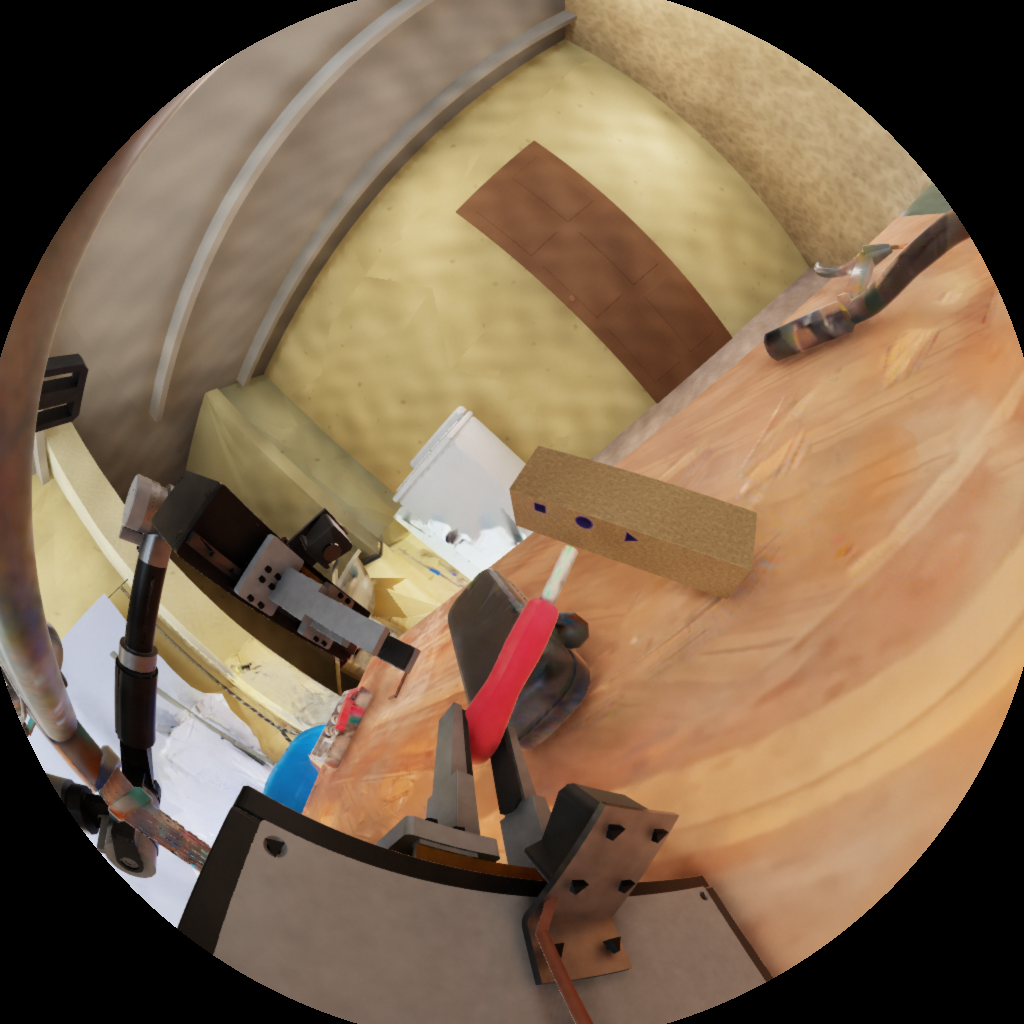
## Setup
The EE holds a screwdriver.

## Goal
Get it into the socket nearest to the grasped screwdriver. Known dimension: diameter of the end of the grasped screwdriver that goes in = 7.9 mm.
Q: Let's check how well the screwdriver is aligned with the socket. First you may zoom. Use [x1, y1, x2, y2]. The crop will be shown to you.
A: [530, 480, 660, 610]
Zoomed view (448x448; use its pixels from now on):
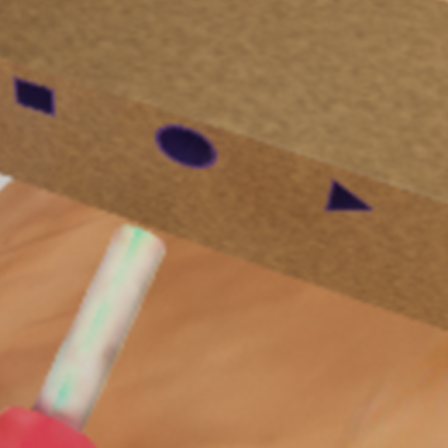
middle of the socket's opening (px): [185, 146]
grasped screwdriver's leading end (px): [141, 238]
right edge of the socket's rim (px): [211, 159]
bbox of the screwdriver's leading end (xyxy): [117, 224, 166, 252]
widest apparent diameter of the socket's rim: 57 px
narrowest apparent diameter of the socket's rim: 32 px
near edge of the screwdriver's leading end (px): [146, 229]
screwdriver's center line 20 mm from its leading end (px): [84, 359]
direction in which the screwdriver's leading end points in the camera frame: [0.45, -0.80, 0.39]
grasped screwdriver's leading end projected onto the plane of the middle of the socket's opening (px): [191, 134]

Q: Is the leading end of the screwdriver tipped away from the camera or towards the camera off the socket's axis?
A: towards

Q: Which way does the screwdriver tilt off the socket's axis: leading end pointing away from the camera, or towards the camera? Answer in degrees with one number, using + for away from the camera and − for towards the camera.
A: -8

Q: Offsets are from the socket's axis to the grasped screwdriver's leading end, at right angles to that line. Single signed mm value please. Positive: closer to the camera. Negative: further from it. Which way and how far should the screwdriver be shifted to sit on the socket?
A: -3.8

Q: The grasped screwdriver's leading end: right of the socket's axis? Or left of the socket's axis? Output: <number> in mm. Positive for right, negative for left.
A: 0.0
